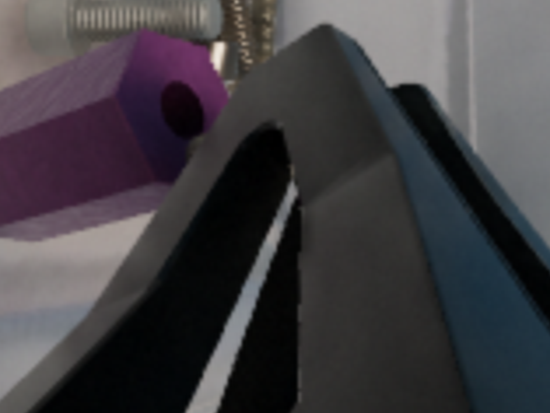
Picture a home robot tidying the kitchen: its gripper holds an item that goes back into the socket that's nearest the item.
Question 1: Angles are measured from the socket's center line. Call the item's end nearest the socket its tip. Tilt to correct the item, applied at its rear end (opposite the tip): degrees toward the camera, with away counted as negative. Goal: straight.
-10°

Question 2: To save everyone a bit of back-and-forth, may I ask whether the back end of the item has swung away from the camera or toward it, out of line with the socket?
Toward

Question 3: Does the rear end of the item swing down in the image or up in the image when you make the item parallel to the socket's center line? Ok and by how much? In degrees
2° up

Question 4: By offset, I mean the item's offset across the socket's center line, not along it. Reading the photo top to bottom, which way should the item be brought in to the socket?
Toward the top

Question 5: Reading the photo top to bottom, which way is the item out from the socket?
Toward the bottom

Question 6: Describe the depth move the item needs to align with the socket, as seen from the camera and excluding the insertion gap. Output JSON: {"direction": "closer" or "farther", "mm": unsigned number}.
{"direction": "farther", "mm": 3.0}

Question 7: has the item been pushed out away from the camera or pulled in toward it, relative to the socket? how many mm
pulled in toward the camera, 3.0 mm
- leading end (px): (201, 159)
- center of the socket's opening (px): (183, 110)
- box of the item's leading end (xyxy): [182, 136, 219, 181]
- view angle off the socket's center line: 50°
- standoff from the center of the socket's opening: 2.6 mm
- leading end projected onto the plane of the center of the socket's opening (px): (186, 163)
